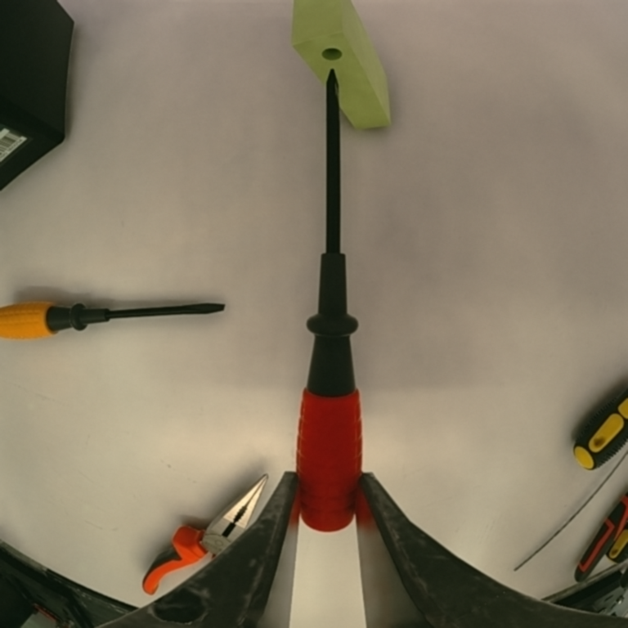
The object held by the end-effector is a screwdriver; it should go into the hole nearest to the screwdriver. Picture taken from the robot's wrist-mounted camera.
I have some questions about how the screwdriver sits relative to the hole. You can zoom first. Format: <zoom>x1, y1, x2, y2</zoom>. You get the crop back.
<zoom>260, 30, 390, 160</zoom>
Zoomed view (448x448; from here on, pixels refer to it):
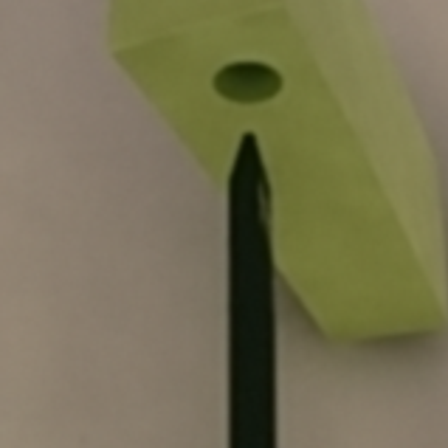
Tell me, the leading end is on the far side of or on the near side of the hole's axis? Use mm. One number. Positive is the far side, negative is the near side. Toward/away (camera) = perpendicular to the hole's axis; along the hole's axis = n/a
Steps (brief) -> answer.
Leading end at (249, 135), hole at (247, 82)
Gap along the axis ≈ 5.9 mm
Pushed straight in, it lands at (248, 93)
Its miss has a component of 11.1 px to the far side
Scale that way ≈ 5.88 px/mm
Offset = 11.1 / 5.88 = 1.9 mm
Answer: 1.9
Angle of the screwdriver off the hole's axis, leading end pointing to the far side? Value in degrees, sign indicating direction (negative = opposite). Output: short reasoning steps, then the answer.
If it were straight, the screwdriver would be seen about 51° from end-on
It's seen about 54° from end-on
Its back end leans 54 - 51 = 3° to the far side, so its leading end points to the near side
Answer: -3
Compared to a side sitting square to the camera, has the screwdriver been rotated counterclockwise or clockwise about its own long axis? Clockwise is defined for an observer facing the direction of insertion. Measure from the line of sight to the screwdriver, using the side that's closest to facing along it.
counterclockwise
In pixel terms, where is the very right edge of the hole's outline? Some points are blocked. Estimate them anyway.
(283, 82)
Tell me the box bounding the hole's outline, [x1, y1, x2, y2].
[212, 61, 283, 103]
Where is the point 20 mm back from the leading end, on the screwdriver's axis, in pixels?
(251, 297)
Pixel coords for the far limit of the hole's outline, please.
(248, 103)
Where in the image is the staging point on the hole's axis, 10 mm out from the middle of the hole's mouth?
(249, 153)
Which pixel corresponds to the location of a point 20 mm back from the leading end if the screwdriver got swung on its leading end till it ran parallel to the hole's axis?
(251, 292)
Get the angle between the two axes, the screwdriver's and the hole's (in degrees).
3
